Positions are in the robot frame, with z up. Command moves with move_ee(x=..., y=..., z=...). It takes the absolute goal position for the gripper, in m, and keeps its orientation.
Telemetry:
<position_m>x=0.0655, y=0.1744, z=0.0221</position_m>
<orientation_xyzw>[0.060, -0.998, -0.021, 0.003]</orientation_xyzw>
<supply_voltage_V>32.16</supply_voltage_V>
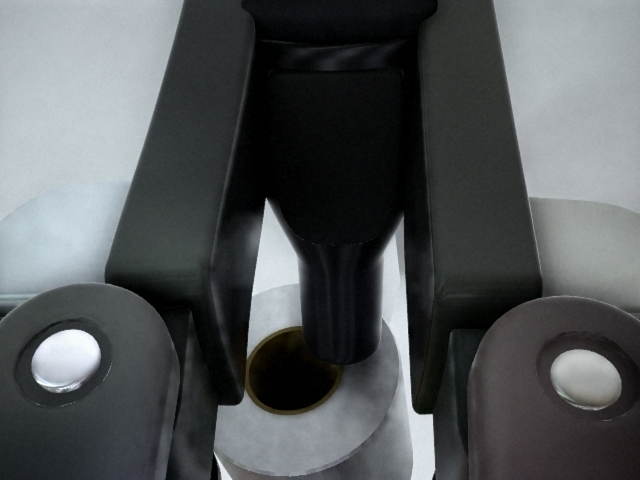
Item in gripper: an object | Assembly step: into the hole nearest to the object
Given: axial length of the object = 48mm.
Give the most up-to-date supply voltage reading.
32.16 V
